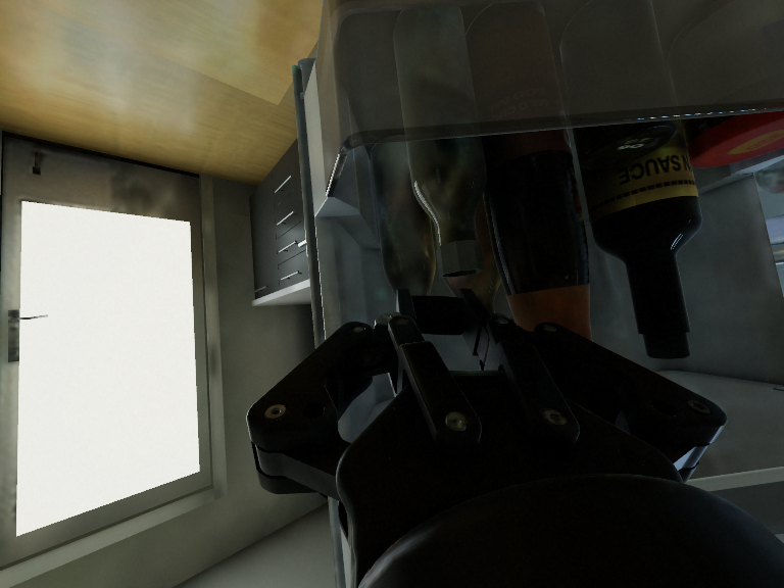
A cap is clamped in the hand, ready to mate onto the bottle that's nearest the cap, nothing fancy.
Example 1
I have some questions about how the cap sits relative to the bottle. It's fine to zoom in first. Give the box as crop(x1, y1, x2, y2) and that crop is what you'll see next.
crop(350, 220, 540, 410)
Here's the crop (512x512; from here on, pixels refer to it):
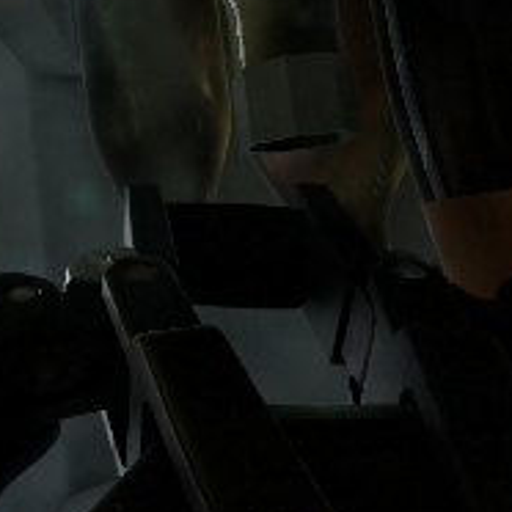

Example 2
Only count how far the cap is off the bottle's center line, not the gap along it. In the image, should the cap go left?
No

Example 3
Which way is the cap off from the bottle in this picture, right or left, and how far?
Left, 15.3 mm

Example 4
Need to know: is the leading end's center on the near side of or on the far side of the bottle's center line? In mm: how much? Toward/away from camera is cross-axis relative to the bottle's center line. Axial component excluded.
Unclear from this view: somewhere between 23.0 mm to the near side and 4.0 mm to the near side. I'd look again from closer, or from another side.

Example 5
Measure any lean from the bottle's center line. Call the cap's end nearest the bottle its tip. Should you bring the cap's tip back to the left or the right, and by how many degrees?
The left, 10°

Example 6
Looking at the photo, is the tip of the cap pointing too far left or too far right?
It's pointing too far right.

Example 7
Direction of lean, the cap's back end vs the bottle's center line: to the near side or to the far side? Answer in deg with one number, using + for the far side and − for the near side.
1

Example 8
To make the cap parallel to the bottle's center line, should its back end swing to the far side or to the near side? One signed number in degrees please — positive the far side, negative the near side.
-1

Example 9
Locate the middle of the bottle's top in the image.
(299, 143)

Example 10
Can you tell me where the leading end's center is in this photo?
(233, 206)

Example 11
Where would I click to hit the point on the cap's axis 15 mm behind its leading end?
(230, 278)

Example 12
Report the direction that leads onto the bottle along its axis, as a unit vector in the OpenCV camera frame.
[-0.12, -0.99, 0.09]

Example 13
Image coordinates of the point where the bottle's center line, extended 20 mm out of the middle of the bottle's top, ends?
(312, 235)

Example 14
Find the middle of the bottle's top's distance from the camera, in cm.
17.5 cm

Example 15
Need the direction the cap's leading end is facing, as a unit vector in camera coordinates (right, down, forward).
[0.05, -1.00, 0.04]

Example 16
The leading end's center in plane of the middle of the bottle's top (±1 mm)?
no

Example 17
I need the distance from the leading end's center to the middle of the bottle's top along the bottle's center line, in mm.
12.1

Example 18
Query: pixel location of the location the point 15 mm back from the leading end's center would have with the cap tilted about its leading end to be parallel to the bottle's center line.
(243, 278)
